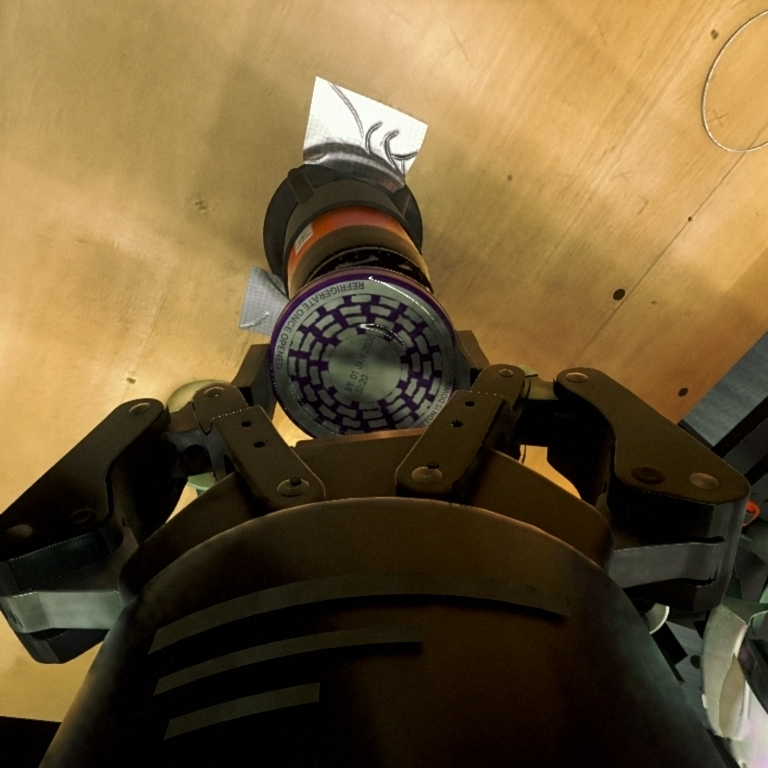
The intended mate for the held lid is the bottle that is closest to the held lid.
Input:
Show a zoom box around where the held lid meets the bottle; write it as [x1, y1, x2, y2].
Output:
[130, 130, 490, 490]
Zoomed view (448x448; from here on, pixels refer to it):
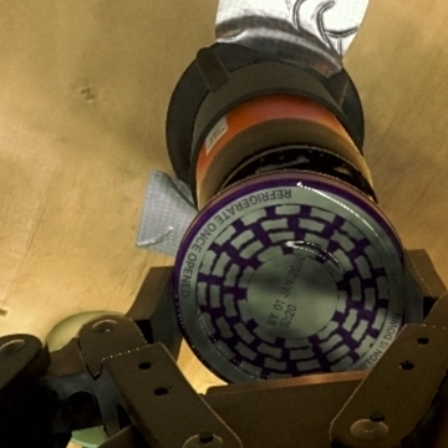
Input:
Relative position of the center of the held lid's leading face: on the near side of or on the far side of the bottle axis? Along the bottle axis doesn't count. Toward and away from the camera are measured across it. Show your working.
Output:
Leading end at (292, 287), bottle at (300, 243)
Gap along the axis ≈ 49.0 mm
Pushed straight on, it lands at (273, 220)
Its miss has a component of 30.5 px to the near side
Scale that way ≈ 2.57 px/mm
Offset = 30.5 / 2.57 = 11.9 mm
So: near side
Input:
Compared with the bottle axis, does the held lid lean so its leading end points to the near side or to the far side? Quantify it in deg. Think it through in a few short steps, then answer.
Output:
If it were straight, the held lid would be seen about 30° from end-on
It's seen about 21° from end-on
Its rear end leans 30 - 21 = 9° to the near side, so its leading end points to the far side
So: 9° to the far side
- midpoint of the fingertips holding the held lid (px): (291, 280)
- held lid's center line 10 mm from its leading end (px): (292, 300)
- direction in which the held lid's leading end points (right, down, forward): [-0.04, -0.40, 0.92]
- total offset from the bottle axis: 13.5 mm
